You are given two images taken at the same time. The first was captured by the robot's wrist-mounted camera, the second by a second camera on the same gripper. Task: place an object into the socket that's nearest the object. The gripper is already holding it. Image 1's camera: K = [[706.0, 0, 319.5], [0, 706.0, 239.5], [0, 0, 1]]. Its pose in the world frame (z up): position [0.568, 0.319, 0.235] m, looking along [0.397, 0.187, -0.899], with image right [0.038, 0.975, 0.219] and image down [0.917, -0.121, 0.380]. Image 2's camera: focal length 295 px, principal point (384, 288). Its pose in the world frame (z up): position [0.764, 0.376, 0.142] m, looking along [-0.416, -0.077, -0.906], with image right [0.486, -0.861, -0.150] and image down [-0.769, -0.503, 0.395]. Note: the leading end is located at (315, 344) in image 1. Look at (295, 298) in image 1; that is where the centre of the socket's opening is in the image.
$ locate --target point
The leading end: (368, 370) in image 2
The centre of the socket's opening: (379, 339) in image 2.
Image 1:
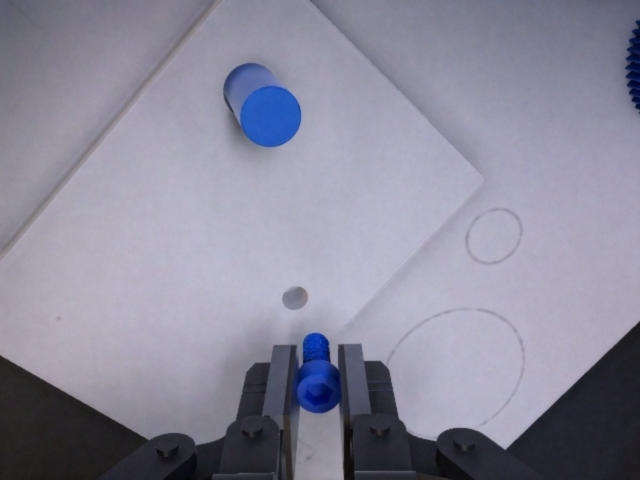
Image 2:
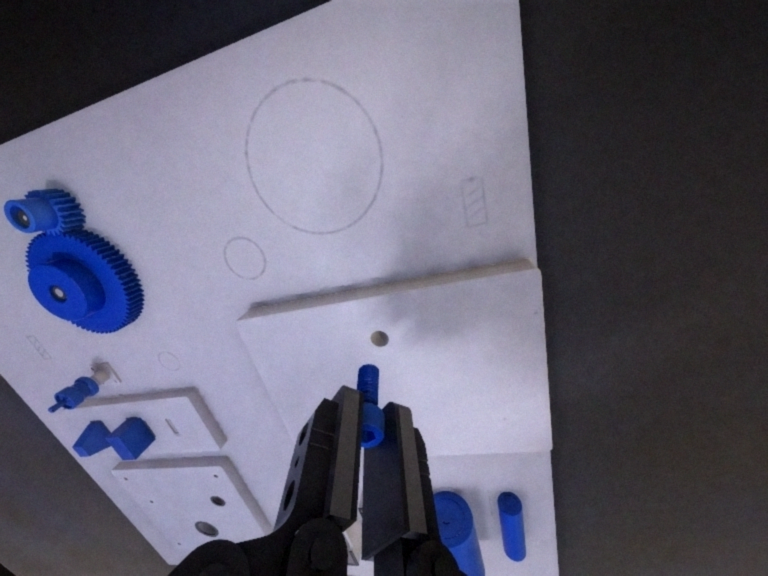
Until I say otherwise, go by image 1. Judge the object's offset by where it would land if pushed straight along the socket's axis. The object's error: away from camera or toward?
Away from the camera.
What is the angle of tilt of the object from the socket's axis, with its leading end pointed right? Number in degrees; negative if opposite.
9.1
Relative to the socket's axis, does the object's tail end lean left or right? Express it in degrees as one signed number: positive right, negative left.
-9.1
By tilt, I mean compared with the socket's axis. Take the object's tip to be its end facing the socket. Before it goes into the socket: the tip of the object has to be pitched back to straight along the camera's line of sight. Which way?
Toward the lens
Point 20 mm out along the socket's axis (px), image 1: (307, 326)
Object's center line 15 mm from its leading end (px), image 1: (317, 368)
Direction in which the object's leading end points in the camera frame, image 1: [-0.04, -0.35, 0.94]
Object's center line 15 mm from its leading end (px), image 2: (366, 401)
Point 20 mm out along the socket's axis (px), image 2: (372, 364)
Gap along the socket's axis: 27.2 mm
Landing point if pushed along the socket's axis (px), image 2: (379, 334)
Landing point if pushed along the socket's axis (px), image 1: (299, 304)
